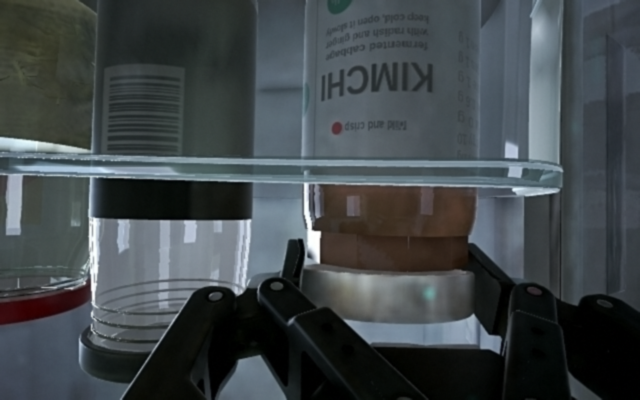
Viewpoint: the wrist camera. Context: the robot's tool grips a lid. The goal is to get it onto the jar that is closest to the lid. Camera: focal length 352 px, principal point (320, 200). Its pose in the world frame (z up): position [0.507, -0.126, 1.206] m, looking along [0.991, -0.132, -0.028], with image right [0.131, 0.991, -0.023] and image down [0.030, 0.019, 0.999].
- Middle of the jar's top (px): (384, 258)
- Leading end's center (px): (381, 268)
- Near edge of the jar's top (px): (384, 271)
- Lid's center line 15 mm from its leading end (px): (381, 303)
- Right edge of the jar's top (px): (465, 262)
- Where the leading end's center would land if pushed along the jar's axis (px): (382, 258)
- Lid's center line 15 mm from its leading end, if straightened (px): (381, 302)
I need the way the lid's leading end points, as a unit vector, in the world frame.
[0.09, -0.01, -1.00]
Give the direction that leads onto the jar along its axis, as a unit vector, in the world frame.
[0.00, 0.00, -1.00]
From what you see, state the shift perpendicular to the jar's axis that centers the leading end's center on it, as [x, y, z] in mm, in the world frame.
[-0.3, 0.9, 0.0]
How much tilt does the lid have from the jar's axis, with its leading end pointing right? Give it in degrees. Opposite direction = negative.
-1
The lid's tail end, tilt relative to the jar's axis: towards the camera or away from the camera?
Towards
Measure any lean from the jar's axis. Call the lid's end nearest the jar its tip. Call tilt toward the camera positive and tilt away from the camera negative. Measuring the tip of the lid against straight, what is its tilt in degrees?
-5°
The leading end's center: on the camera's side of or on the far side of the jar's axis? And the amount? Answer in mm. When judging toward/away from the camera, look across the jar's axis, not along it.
Can't tell exactly from this view: somewhere between 11 mm to the camera's side and 4 mm to the far side. I'd look again from closer, or from another side.
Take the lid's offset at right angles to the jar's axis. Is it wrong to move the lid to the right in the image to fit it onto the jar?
No
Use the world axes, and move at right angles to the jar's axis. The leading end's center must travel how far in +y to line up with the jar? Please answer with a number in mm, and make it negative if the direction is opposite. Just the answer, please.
1
